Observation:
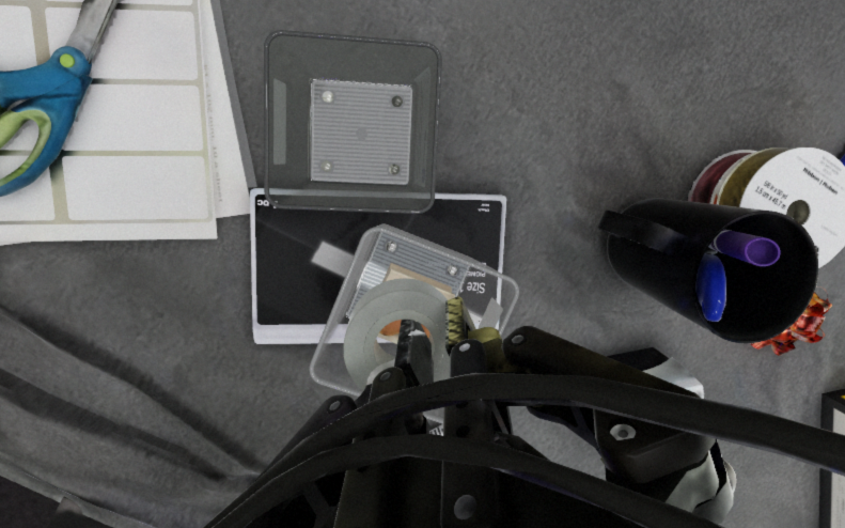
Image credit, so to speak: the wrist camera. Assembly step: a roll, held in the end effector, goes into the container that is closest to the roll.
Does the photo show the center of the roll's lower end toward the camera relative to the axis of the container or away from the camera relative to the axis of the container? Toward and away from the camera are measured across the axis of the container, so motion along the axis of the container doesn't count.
Toward
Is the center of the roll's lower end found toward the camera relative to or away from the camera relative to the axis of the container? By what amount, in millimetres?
Toward, 16 mm
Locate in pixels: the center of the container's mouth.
(415, 330)
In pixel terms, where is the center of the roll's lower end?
(403, 331)
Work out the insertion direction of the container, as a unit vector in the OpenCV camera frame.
[-0.10, -0.13, 0.99]
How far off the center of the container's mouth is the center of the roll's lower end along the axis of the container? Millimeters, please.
33 mm
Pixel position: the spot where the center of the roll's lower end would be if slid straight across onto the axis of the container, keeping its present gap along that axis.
(420, 359)
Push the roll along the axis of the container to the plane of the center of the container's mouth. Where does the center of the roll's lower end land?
(400, 306)
